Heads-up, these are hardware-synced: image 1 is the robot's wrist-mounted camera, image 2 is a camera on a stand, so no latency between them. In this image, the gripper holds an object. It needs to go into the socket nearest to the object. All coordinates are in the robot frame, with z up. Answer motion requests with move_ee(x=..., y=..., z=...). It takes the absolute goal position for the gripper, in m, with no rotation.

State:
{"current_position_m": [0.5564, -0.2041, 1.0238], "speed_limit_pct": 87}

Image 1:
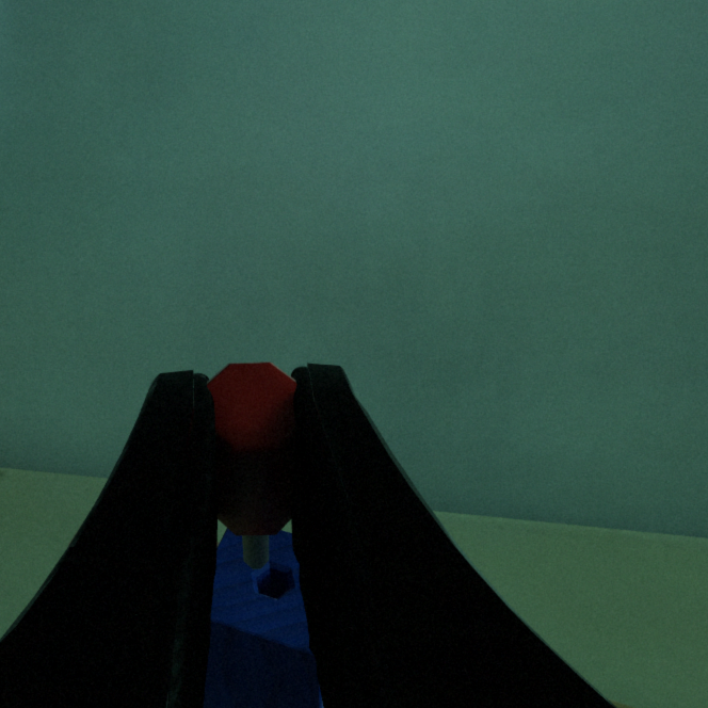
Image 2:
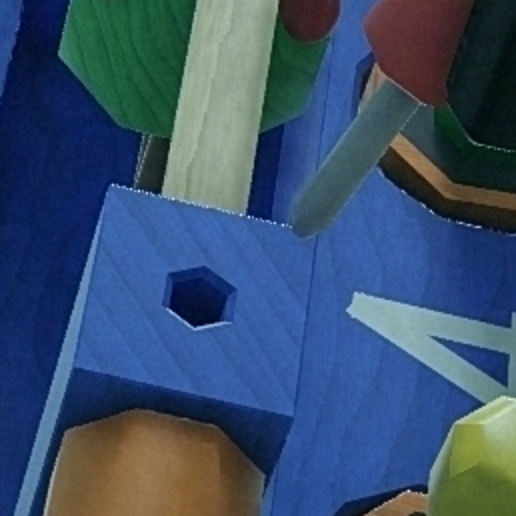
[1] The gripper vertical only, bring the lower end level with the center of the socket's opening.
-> move_ee(x=0.5564, y=-0.2041, z=1.0108)
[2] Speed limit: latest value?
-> 87%
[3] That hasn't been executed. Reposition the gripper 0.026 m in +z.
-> move_ee(x=0.5564, y=-0.2041, z=1.0498)
